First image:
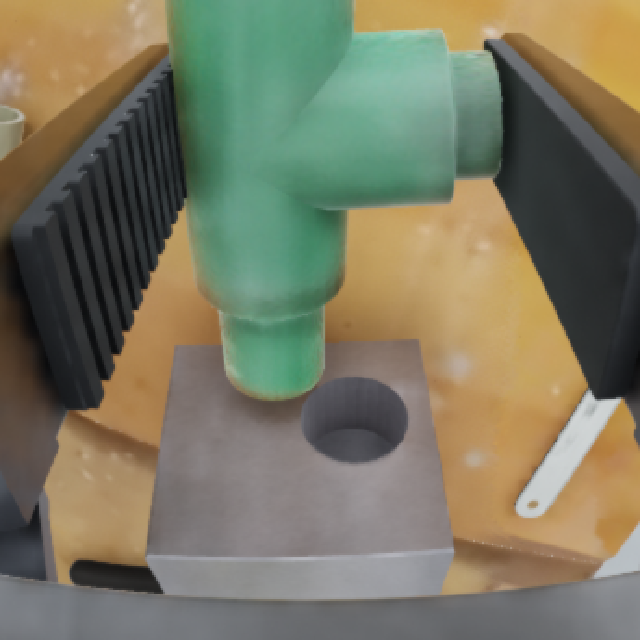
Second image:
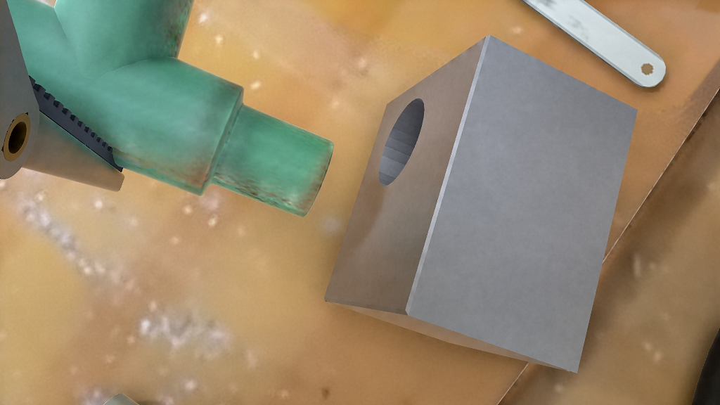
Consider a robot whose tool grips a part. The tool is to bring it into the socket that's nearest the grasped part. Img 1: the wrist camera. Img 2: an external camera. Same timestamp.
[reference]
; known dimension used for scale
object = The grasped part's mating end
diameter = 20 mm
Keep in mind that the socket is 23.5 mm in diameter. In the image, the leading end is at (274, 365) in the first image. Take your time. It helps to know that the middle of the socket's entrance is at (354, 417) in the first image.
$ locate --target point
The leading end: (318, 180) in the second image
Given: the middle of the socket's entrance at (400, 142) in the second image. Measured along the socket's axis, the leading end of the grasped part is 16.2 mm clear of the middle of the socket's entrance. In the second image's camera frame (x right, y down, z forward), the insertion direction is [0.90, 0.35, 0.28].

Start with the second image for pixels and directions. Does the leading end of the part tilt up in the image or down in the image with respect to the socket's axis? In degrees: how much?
Up, 0.6°
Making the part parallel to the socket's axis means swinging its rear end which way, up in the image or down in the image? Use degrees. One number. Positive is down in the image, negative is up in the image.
-0.6
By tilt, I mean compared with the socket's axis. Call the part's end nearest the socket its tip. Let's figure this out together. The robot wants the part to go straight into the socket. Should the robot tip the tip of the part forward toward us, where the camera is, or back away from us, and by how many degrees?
Back away from us, 4.1 degrees.
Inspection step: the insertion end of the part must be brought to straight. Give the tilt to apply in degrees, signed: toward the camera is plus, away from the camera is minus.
-4.1°
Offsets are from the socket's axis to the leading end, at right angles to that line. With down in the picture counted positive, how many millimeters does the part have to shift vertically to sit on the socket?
-16.2 mm
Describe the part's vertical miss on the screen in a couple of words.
Too far down
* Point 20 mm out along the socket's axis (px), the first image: (356, 358)
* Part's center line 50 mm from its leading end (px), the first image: (261, 141)
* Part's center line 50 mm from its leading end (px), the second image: (111, 99)
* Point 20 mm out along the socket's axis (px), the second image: (327, 110)
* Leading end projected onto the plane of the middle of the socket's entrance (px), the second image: (378, 203)
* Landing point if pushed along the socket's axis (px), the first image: (279, 413)
